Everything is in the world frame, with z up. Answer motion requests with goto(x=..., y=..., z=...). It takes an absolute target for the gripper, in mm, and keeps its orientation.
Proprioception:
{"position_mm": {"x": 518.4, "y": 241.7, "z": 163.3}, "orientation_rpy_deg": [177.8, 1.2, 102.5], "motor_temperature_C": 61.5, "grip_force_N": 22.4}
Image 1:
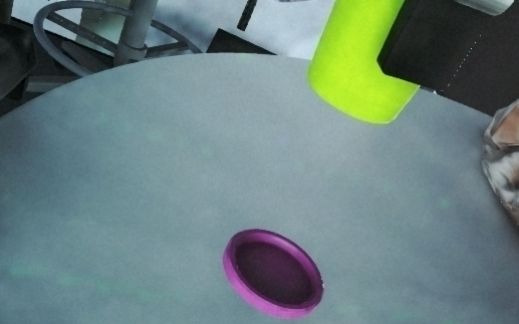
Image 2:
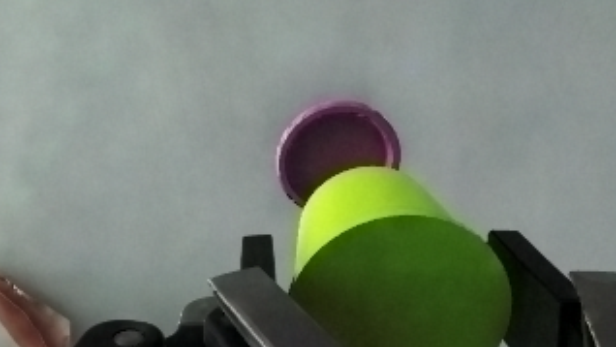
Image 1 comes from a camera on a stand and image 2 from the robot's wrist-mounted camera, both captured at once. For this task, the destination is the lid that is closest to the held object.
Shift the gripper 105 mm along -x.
goto(x=413.4, y=241.7, z=163.3)
